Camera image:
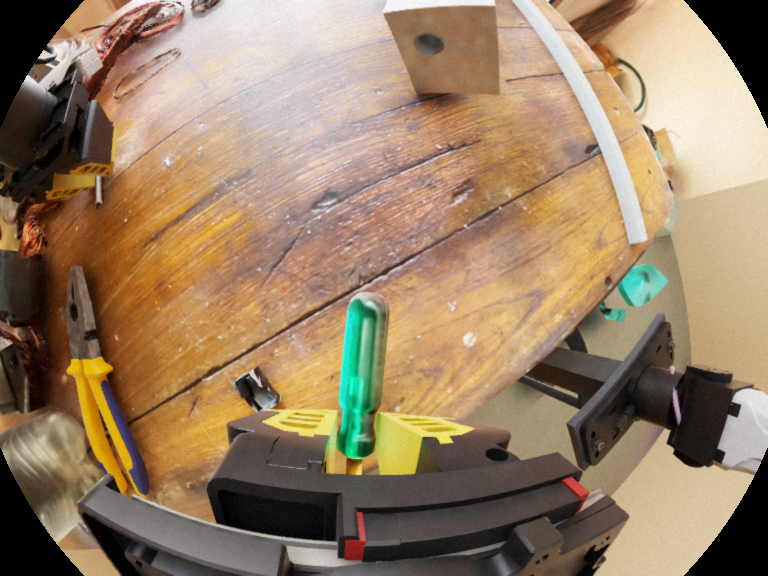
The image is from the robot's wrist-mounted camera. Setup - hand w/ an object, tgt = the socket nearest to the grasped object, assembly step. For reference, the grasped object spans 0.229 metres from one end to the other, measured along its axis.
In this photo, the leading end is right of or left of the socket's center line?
Left
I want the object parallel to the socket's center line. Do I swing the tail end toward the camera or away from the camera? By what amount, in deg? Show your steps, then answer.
If it were straight, the object would be seen about 89° from end-on
It's seen about 82° from end-on
Its tail end leans 89 - 82 = 7° toward the camera, so its leading end points away from the camera
Answer: Away, 7°
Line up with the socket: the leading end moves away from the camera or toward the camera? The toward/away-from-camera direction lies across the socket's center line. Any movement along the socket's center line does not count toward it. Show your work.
Leading end at [370, 293], socket at [428, 44]
Gap along the axis ≈ 172.2 mm
Pushed straight in, it lands at [425, 34]
Its miss has a component of 8.7 px toward the camera
Scale that way ≈ 1.05 px/mm
Offset = 8.7 / 1.05 = 8.3 mm
Answer: Away
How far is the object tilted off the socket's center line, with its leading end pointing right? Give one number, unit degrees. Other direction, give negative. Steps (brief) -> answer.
Leading end at [370, 293]
50 mm back along its center line: [359, 405]
If it were straight, that would be at [350, 399]
The difference has a component of 9.8 px right
At about 2.23 px/mm, that's 9.8 / 2.23 = 4.4 mm
Its tail end leans asin(4.4 / 50) = 5° that way, so its leading end points left
Answer: -5
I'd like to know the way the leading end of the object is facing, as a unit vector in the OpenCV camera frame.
[0.10, -0.98, 0.17]
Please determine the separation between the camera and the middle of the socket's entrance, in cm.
22.1 cm
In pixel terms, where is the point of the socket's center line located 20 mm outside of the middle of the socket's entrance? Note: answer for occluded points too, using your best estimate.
[425, 61]
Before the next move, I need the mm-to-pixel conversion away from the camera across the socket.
1.0
